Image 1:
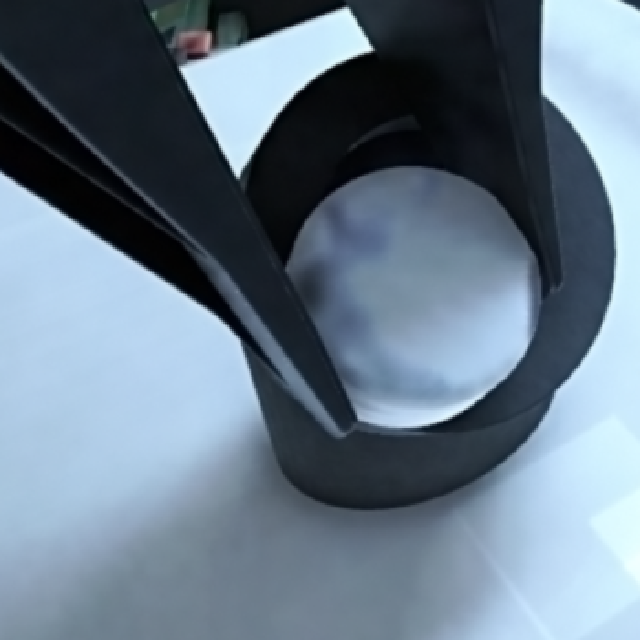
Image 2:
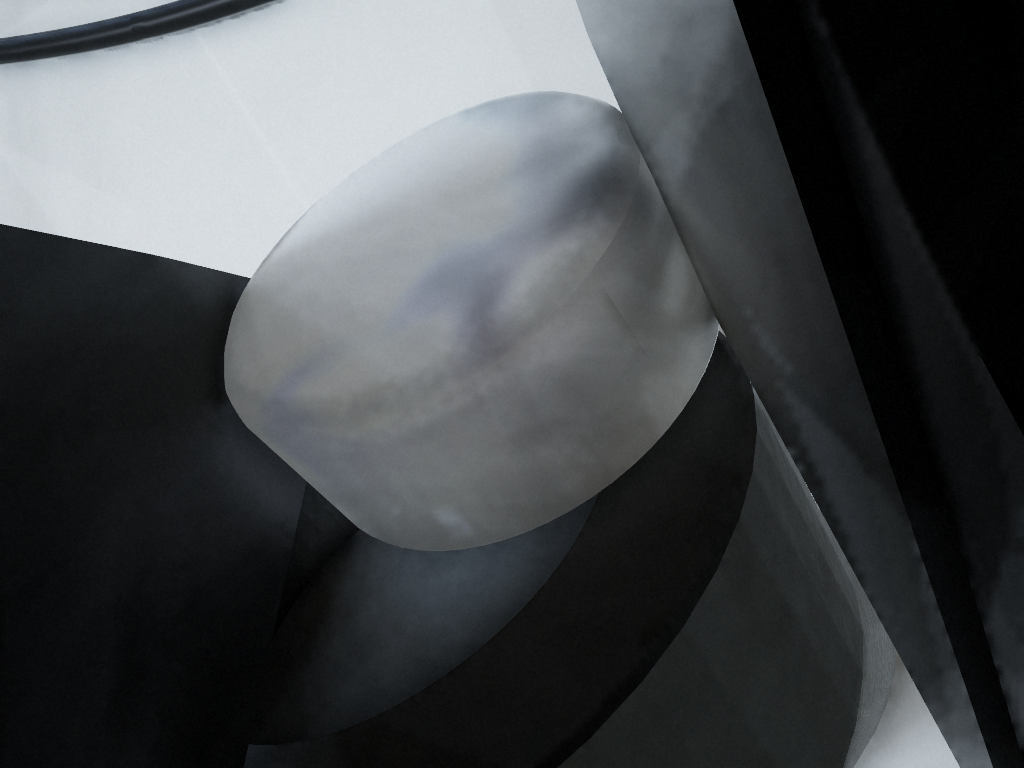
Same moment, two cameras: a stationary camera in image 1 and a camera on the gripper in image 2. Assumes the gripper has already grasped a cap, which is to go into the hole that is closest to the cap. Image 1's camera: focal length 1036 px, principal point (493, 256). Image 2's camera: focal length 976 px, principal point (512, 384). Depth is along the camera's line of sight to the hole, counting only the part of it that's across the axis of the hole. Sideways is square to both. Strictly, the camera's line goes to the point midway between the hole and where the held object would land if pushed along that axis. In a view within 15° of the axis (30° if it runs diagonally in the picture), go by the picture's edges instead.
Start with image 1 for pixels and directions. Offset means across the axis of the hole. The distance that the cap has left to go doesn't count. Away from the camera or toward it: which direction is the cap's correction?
Away from the camera.
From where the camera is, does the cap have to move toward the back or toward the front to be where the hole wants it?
back
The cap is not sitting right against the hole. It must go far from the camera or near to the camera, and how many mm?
Far from the camera, by 16.5 mm.
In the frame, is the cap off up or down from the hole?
down
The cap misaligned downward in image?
Yes
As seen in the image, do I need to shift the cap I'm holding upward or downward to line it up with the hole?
upward
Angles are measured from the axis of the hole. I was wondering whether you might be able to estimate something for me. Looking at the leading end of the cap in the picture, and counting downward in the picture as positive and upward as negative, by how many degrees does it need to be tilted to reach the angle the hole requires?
-10°
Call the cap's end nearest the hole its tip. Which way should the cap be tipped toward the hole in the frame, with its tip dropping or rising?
rising
